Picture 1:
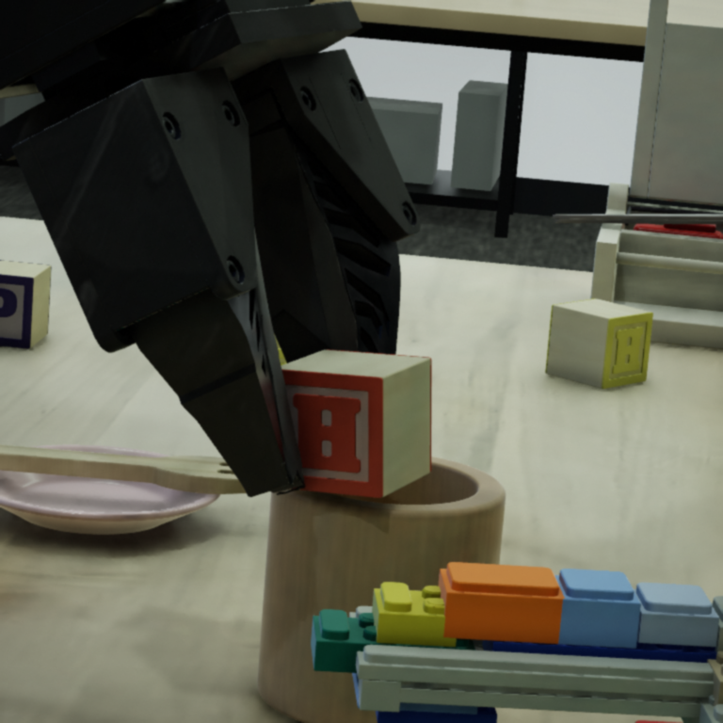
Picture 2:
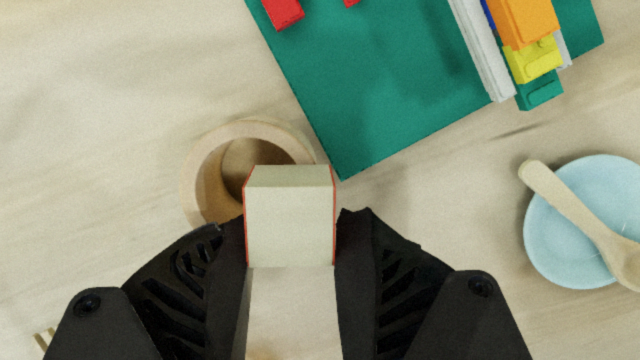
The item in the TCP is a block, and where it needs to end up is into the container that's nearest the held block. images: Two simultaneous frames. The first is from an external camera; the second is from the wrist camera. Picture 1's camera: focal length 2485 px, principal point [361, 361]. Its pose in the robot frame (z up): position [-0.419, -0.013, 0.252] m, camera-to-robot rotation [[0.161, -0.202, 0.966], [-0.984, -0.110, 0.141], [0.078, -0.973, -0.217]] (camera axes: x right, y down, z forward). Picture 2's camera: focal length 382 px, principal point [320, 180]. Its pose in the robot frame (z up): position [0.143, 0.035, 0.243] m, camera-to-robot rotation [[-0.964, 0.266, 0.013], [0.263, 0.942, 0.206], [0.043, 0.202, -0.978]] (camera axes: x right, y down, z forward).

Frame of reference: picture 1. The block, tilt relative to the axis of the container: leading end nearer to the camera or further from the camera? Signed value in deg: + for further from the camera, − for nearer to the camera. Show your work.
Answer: If it were straight, the block would be seen about 75° from end-on
It's seen about 77° from end-on
Its rear end leans 77 - 75 = 2° further from the camera, so its leading end points nearer to the camera
Answer: -2
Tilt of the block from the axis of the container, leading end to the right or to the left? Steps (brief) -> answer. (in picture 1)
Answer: Leading end at [352, 479]
20 mm back along its center line: [352, 399]
If it were straight, that would be at [359, 400]
The difference has a component of 6.7 px to the left
At about 4.14 px/mm, that's 6.7 / 4.14 = 1.6 mm
Its rear end leans asin(1.6 / 20) = 5° that way, so its leading end points to the right
Answer: Right
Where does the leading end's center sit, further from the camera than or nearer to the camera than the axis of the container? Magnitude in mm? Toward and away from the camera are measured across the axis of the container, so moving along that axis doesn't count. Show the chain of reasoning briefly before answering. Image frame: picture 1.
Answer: Picture 1: leading end at [352, 479], container at [389, 478]
Picture 2: leading end at [292, 199], container at [250, 192]
Let g be the gap along the axis, d the offset away from picture 1's camera, and s the offset to the right in picture 1
s ≈ -9.0 mm
In picture 1 it looks -1.0 mm out along the axis: 0.97 g + 0.26 d = -1.0
In picture 2 it looks -5.9 mm out along the axis: 0.27 g + 0.78 d - 0.56 s = -5.9
Solving: g = 3.0 mm, d = -15.1 mm
Answer: 15.1 mm nearer
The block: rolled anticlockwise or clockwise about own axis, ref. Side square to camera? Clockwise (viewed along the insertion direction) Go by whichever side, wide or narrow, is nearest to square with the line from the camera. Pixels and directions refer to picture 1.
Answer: Clockwise
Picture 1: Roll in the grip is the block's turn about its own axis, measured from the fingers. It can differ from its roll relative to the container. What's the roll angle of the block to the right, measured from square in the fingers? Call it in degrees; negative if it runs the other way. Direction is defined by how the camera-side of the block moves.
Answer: -1
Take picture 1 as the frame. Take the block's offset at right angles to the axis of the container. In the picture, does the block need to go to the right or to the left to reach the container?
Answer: It needs to go to the right.
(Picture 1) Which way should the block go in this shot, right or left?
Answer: It should go right.
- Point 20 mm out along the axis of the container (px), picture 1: [396, 401]
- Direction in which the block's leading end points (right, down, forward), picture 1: [0.00, 0.98, 0.18]
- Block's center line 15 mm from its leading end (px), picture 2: [291, 212]
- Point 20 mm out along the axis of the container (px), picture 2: [242, 205]
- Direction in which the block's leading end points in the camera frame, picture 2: [-0.04, -0.29, 0.96]
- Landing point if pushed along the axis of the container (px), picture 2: [292, 197]
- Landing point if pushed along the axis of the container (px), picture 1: [351, 492]
